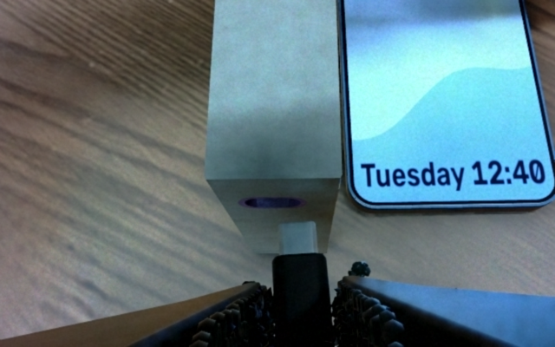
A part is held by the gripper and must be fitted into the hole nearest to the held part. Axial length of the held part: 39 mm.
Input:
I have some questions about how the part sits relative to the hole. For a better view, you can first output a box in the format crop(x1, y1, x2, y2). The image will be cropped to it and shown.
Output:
crop(180, 127, 400, 347)
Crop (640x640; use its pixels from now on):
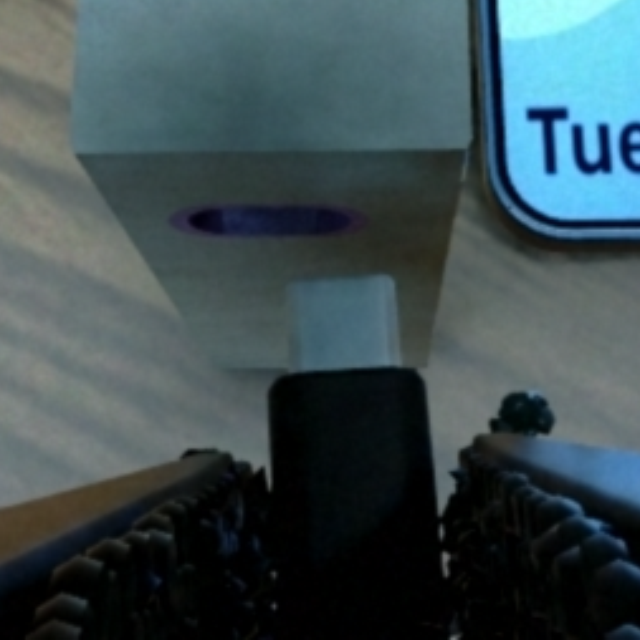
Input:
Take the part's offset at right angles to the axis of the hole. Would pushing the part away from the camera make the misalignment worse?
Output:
No
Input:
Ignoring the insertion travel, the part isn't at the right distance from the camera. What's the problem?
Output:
It's too close to the camera.
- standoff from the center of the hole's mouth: 6 mm
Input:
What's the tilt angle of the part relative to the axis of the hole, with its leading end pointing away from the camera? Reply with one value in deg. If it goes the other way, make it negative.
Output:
5.7
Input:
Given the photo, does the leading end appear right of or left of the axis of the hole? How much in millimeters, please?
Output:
5 mm right
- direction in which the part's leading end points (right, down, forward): [-0.05, -0.91, 0.42]
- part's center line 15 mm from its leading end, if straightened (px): [339, 482]
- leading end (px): [339, 281]
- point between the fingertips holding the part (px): [355, 534]
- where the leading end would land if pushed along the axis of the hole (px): [338, 209]
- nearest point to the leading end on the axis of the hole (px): [268, 290]
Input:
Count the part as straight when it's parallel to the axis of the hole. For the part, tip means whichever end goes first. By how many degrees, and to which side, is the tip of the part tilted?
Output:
3.5° to the left
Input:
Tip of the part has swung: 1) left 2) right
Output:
1
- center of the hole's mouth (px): [269, 221]
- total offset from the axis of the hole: 7 mm
